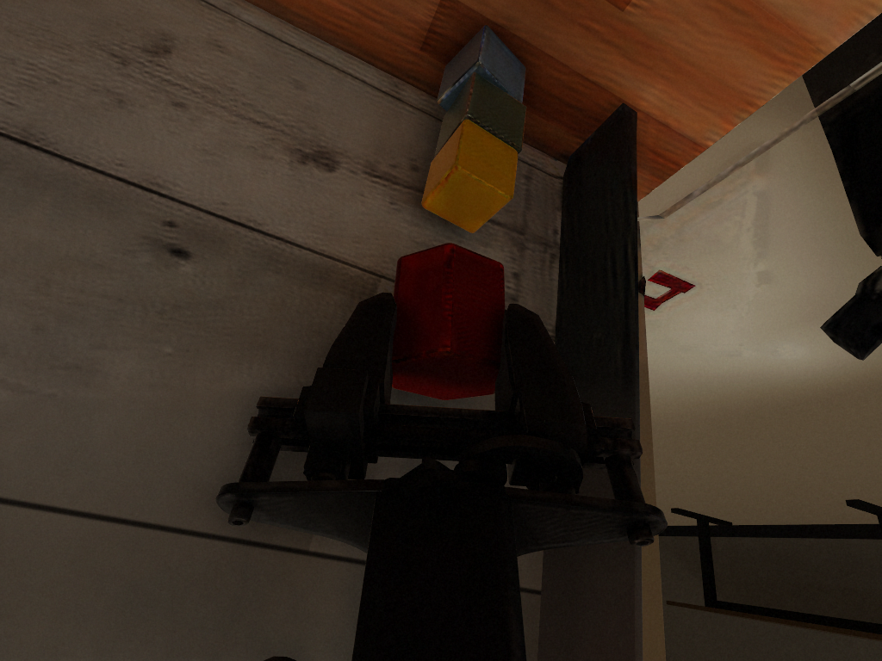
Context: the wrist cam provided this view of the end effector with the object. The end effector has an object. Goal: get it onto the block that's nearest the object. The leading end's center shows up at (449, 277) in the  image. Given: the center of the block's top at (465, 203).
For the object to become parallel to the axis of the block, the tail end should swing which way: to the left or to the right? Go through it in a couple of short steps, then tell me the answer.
Leading end at (449, 277)
30 mm back along its center line: (446, 350)
If it were straight, that would be at (436, 349)
The difference has a component of 9.9 px to the right
At about 2.94 px/mm, that's 9.9 / 2.94 = 3.4 mm
Its tail end leans asin(3.4 / 30) = 7° that way, so its leading end points to the left
Answer: left
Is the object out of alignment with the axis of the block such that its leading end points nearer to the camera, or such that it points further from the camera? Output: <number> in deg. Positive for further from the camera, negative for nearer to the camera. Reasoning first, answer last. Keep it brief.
If it were straight, the object would be seen about 56° from end-on
It's seen about 55° from end-on
Its tail end leans 56 - 55 = 1° nearer to the camera, so its leading end points further from the camera
Answer: 1
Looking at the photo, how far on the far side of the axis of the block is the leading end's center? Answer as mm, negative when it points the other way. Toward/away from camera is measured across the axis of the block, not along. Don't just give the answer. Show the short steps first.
Leading end at (449, 277), block at (465, 203)
Gap along the axis ≈ 41.7 mm
Pushed straight on, it lands at (464, 194)
Its miss has a component of 8.7 px nearer to the camera
Scale that way ≈ 1.72 px/mm
Offset = 8.7 / 1.72 = 5.1 mm
Answer: -5.1
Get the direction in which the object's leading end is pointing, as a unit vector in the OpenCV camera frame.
[0.04, -0.88, 0.47]
